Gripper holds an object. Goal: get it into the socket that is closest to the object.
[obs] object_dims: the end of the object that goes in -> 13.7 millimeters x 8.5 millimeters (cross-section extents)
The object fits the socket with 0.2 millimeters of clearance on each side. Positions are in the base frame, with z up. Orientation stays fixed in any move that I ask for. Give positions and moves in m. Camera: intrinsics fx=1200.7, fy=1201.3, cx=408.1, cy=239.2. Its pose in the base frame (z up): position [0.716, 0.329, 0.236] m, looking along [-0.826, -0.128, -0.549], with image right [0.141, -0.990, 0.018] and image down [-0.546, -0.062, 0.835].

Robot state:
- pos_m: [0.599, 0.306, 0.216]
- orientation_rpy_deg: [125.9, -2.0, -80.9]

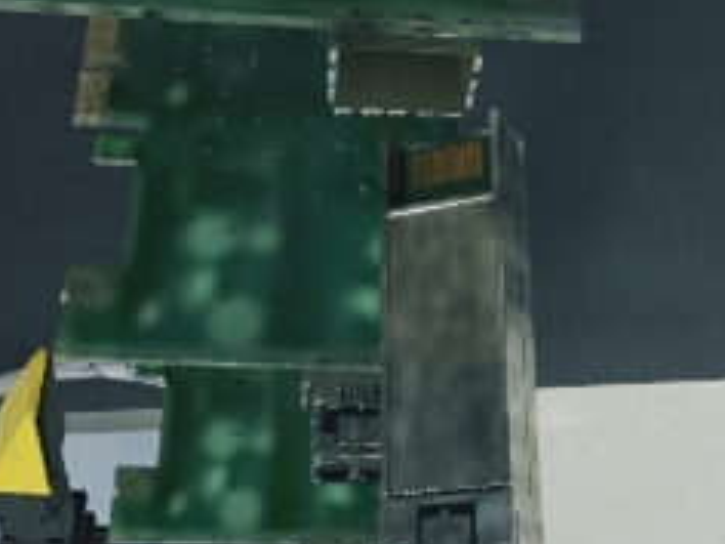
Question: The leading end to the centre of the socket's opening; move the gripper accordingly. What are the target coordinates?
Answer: [0.605, 0.312, 0.215]
